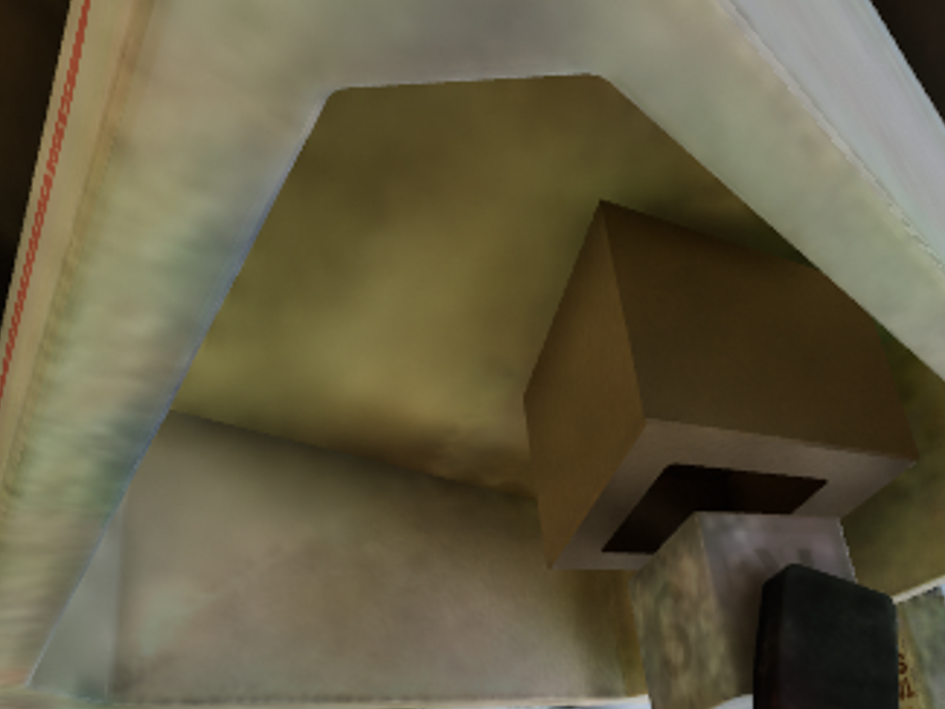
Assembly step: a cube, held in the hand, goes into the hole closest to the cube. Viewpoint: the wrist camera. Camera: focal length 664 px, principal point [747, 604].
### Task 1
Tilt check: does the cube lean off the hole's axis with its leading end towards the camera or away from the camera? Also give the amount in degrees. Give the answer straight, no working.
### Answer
Towards, 2 deg
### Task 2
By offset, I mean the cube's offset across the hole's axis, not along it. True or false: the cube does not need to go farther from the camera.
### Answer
True
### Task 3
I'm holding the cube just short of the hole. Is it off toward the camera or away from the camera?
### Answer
It's off away from the camera.
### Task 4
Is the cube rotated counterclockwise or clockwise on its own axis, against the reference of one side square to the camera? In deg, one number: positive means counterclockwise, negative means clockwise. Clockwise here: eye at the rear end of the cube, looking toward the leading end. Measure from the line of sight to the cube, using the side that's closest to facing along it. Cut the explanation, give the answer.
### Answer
-34
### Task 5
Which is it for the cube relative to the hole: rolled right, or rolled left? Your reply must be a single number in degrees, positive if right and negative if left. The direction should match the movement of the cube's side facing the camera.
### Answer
-1
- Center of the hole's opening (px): [711, 517]
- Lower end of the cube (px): [729, 548]
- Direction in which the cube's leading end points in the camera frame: [-0.22, -0.94, 0.27]
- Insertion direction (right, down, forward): [-0.22, -0.93, 0.30]
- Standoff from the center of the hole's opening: 5 mm
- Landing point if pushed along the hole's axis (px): [723, 523]
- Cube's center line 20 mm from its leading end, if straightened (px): [753, 651]
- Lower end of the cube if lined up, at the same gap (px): [717, 543]
